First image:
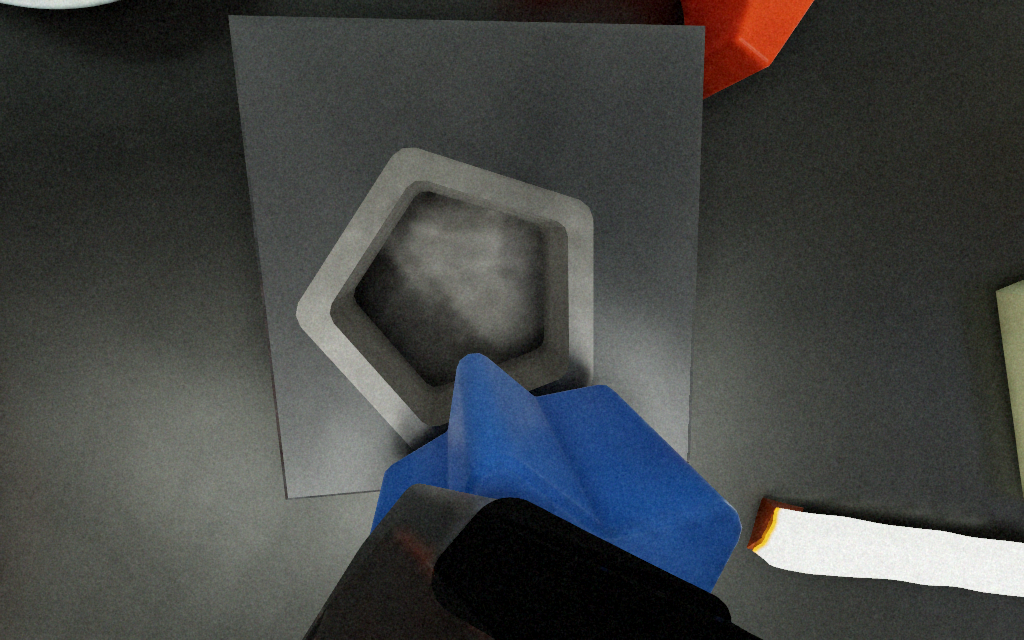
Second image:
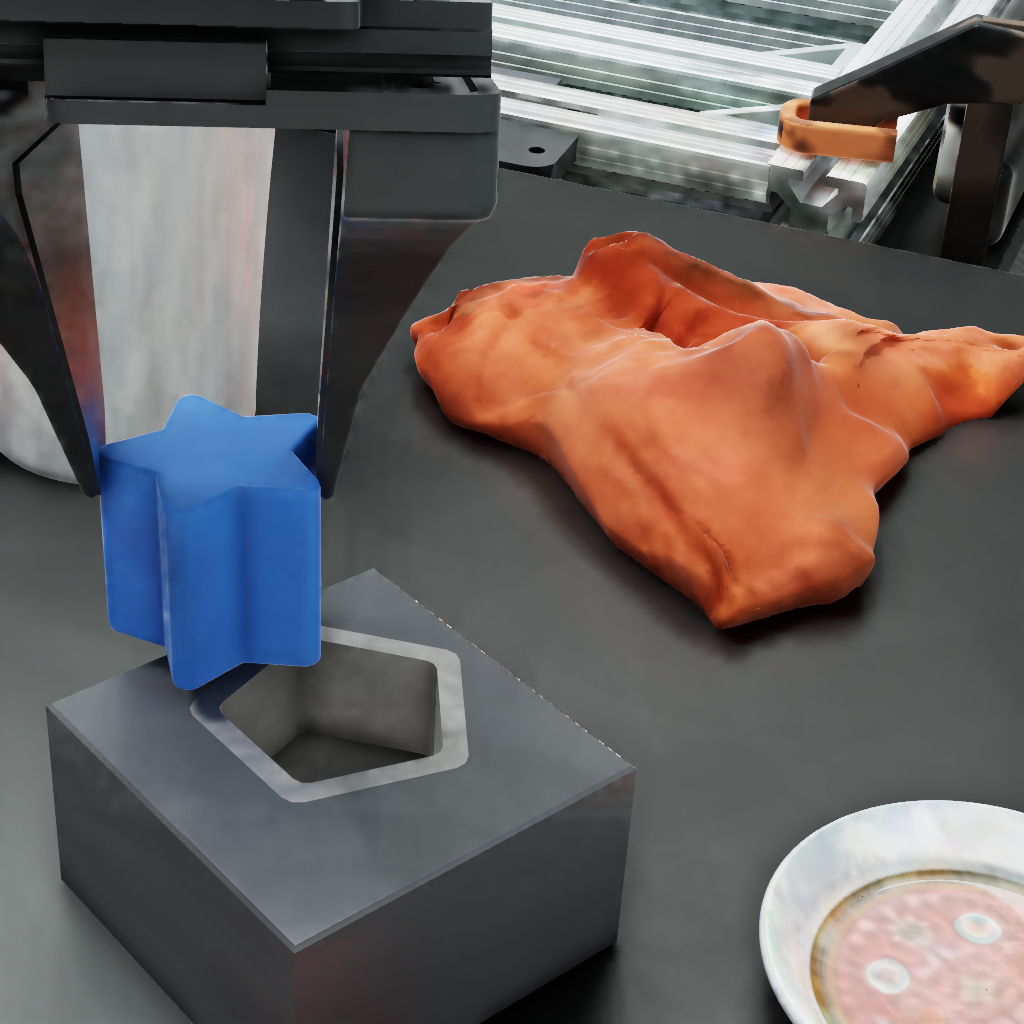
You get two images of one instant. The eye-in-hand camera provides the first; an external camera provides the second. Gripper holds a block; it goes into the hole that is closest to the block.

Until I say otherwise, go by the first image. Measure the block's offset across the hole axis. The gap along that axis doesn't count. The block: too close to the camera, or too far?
Too far
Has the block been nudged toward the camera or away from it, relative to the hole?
Away from it
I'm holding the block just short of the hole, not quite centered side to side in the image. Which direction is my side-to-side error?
Rightward.
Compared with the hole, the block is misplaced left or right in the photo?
Right
